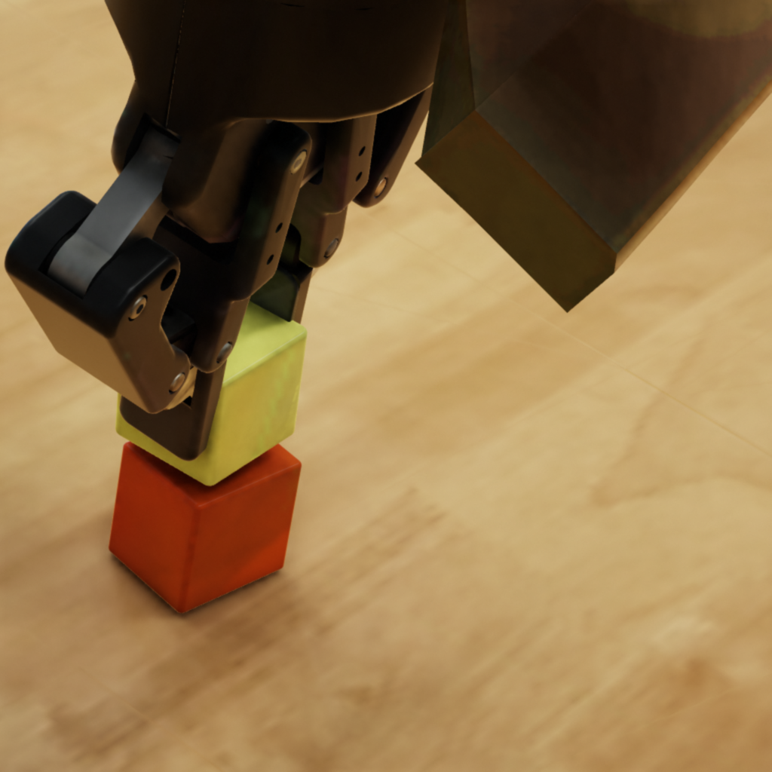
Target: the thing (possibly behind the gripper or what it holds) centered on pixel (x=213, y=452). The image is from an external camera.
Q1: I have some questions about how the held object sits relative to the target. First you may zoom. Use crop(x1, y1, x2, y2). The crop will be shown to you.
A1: crop(50, 300, 380, 630)
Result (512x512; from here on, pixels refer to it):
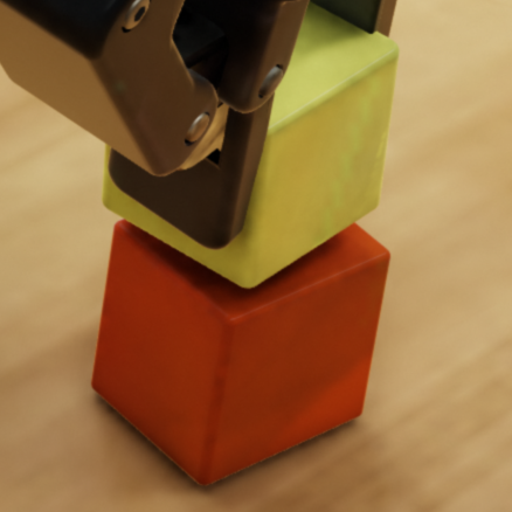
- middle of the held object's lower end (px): (240, 204)
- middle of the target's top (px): (254, 235)
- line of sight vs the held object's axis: 43°
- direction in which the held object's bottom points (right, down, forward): [-0.11, 0.69, 0.72]
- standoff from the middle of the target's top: 5 mm
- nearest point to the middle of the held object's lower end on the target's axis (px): (258, 209)
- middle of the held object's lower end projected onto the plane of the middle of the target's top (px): (236, 230)

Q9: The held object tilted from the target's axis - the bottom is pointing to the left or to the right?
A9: right

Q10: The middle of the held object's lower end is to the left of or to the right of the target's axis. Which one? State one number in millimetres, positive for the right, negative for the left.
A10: -3

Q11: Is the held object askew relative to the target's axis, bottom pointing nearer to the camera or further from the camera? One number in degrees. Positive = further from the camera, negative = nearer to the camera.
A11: 10

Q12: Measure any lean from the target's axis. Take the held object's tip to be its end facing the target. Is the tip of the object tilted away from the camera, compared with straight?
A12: Yes
